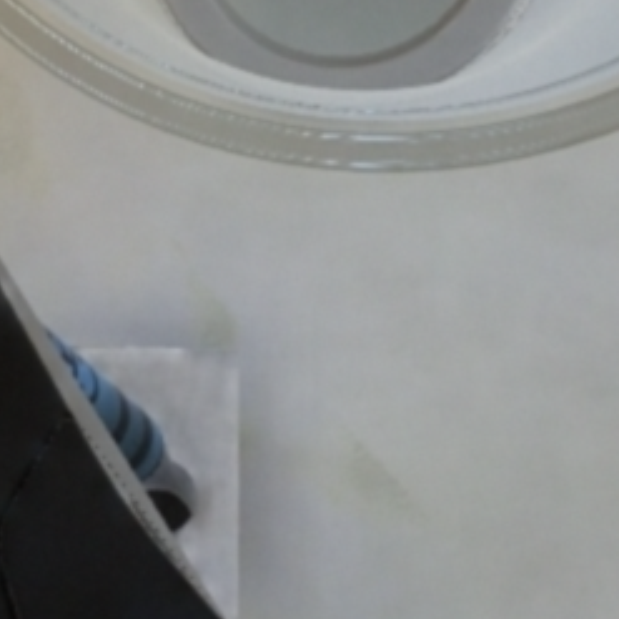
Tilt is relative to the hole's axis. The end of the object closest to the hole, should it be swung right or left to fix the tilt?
It should be swung left.
